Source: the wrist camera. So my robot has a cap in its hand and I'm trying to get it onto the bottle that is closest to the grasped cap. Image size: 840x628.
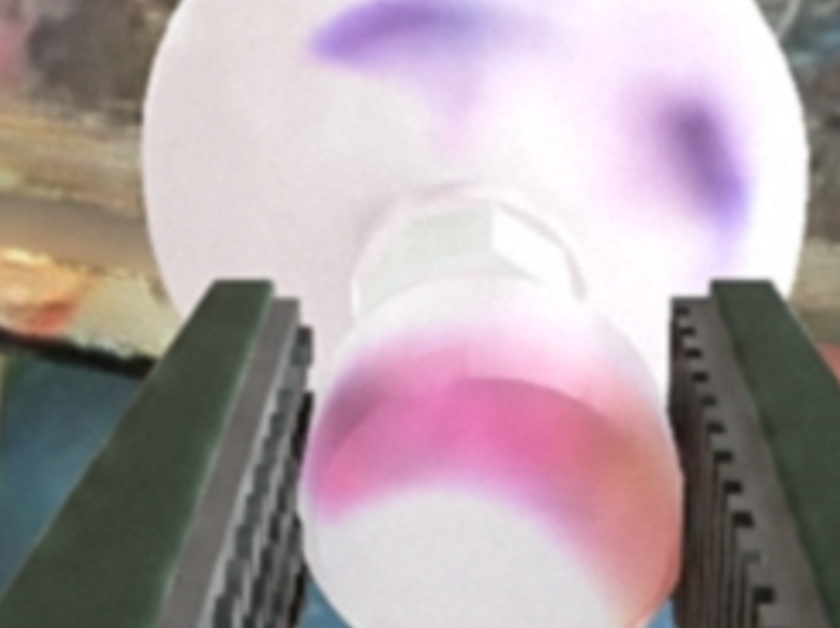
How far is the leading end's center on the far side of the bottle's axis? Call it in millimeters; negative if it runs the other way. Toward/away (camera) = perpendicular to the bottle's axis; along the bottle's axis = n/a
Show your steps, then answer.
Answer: Leading end at (490, 437), bottle at (467, 355)
Gap along the axis ≈ 34.1 mm
Pushed straight on, it lands at (494, 270)
Its miss has a component of 86.1 px closer to the camera
Scale that way ≈ 9.56 px/mm
Offset = 86.1 / 9.56 = 9.0 mm
So: -9.0

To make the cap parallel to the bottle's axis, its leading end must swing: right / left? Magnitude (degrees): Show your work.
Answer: Leading end at (490, 437)
10 mm back along its center line: (490, 496)
If it were straight, that would be at (488, 501)
The difference has a component of 1.7 px right
At about 13.86 px/mm, that's 1.7 / 13.86 = 0.1 mm
Its rear end leans asin(0.1 / 10) = 1° that way, so its leading end points left
So: right, 1°
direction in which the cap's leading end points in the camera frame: [0.03, -0.33, 0.94]
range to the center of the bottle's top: 17.5 cm
